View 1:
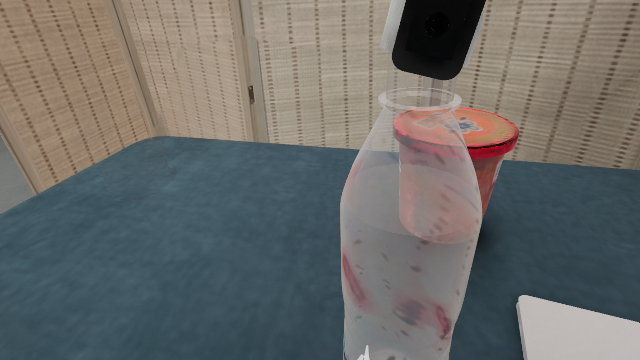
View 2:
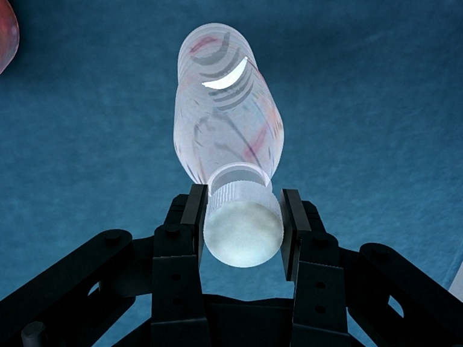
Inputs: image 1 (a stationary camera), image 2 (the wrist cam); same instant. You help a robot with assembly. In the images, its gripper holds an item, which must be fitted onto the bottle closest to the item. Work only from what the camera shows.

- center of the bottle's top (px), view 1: (419, 96)
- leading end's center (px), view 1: (422, 56)
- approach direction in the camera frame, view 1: [0.04, 0.87, 0.49]
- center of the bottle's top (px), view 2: (238, 192)
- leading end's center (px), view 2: (243, 214)
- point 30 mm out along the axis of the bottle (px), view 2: (246, 237)
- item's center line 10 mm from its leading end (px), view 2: (243, 225)
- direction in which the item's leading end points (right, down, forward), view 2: [0.02, -0.40, 0.92]
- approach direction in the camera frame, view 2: [-0.09, -0.57, 0.82]
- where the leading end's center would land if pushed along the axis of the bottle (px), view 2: (239, 192)
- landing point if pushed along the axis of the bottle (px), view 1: (418, 96)
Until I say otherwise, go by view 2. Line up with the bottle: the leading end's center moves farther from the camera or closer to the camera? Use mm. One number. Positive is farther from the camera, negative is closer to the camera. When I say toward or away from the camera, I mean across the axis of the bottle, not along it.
-0.2
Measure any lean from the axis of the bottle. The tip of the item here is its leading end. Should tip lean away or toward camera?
toward
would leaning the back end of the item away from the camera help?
yes
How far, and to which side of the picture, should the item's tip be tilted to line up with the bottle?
5° to the left
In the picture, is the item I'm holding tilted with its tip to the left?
No
